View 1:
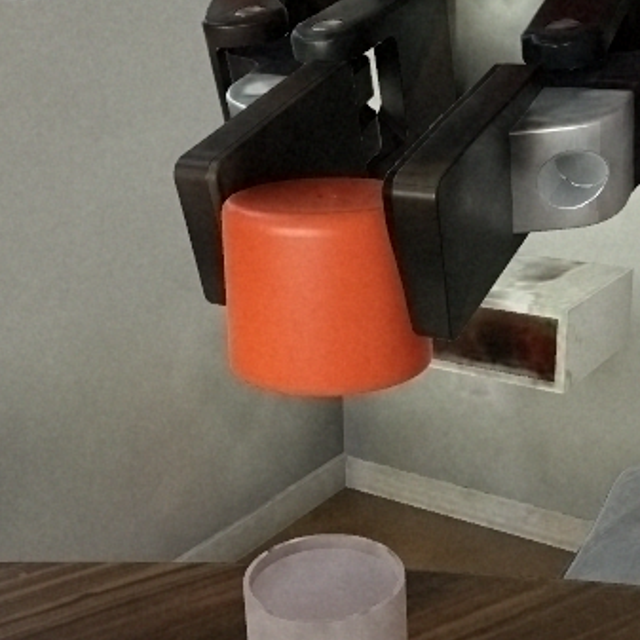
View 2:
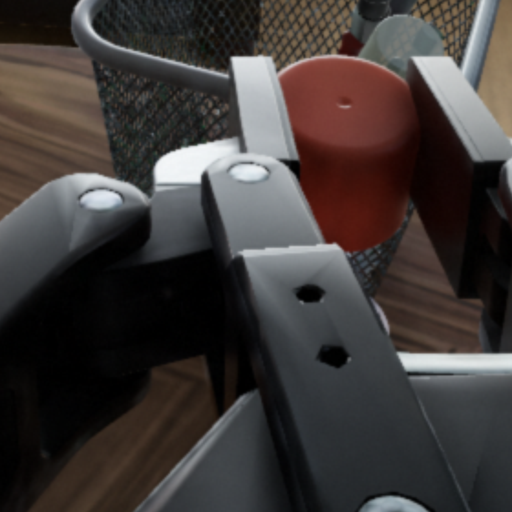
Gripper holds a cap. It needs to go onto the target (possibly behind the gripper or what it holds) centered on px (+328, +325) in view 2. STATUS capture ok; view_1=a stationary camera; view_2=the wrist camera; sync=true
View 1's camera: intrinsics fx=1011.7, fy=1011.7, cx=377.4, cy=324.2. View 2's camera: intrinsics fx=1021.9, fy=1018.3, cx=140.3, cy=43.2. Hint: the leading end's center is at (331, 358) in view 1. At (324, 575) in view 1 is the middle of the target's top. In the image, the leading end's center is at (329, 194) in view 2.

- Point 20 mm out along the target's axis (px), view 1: (316, 448)
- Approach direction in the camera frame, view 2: [-0.01, 0.79, 0.61]
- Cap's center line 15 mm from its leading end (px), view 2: (339, 131)
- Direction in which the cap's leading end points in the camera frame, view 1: [0.02, 0.95, 0.31]
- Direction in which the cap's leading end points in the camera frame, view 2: [0.00, 0.78, 0.62]
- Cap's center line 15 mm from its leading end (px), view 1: (327, 246)
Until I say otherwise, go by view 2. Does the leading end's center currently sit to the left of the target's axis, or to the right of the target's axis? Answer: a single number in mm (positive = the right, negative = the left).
-4
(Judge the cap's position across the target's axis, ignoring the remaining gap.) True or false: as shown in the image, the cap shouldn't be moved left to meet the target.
True
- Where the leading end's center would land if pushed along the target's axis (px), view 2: (306, 318)
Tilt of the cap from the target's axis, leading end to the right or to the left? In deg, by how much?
Right, 1 degree
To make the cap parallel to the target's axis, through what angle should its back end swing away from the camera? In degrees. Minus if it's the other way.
+1
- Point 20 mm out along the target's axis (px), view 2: (342, 256)
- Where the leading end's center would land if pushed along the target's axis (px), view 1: (343, 587)
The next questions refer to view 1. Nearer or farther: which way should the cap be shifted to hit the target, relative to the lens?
Farther
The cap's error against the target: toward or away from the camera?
Toward
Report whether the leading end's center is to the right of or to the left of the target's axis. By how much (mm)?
Right, 3 mm
